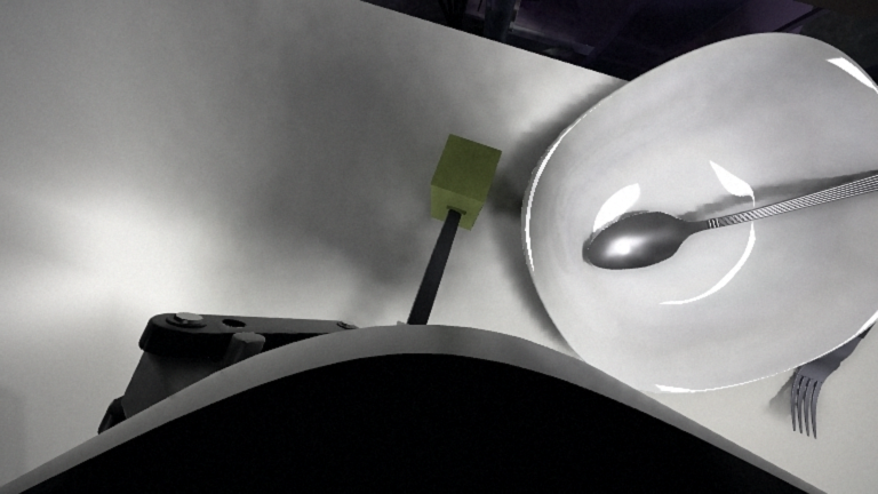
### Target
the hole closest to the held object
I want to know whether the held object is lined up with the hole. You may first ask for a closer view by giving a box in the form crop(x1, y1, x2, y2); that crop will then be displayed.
crop(400, 150, 520, 270)
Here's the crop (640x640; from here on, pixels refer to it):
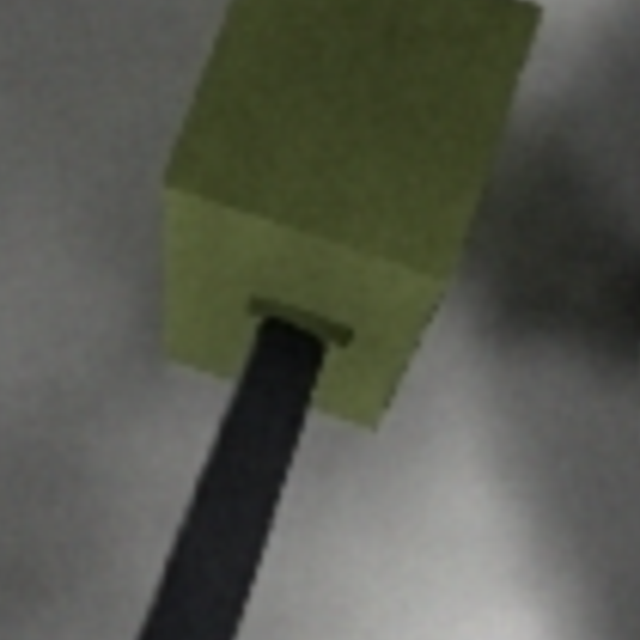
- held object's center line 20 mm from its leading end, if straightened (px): x=241, y=480
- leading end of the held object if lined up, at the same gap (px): x=297, y=327
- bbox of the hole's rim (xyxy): [246, 295, 353, 347]
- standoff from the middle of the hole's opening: 1 mm
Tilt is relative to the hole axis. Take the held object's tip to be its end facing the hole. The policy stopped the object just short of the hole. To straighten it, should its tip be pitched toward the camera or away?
Its tip should be pitched toward the camera.
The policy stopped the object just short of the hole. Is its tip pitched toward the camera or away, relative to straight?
Its tip is pitched away from the camera.
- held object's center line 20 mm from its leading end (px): x=244, y=476
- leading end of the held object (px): x=296, y=327
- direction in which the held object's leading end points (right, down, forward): [0.32, -0.90, 0.30]
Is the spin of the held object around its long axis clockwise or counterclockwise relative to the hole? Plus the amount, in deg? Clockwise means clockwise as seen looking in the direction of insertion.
Unclear from this view: somewhere between 49.0° clockwise and 11.0° clockwise. A closer look or another angle would help.
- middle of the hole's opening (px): x=299, y=320
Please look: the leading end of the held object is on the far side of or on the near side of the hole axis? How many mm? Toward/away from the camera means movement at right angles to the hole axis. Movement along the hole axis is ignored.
0 mm
